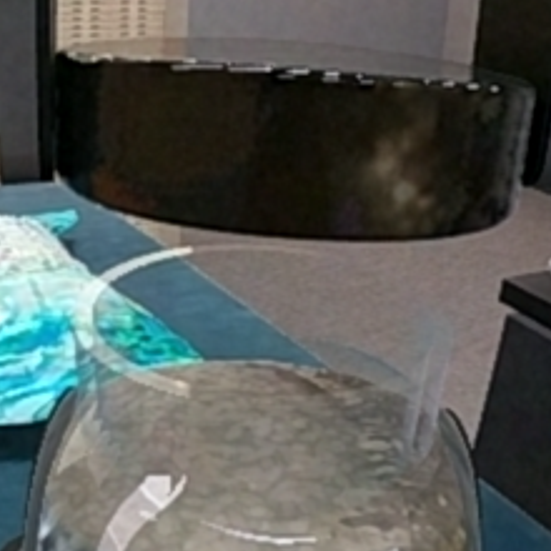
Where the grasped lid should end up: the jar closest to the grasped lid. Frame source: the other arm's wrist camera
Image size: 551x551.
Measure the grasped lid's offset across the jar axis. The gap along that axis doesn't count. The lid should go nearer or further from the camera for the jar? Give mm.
Further, 2 mm.
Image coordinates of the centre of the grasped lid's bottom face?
(288, 169)
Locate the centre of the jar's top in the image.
(264, 306)
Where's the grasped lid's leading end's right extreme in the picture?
(507, 192)
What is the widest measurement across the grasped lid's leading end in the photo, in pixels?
461 px
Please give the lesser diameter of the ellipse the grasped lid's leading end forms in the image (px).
111 px
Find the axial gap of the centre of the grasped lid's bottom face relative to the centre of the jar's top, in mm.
23 mm
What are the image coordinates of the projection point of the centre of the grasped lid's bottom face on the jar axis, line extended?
(274, 165)
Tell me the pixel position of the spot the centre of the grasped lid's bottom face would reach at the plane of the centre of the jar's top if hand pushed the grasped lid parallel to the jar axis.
(277, 312)
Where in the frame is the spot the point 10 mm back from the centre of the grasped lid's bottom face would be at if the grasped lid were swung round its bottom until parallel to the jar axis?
(294, 101)
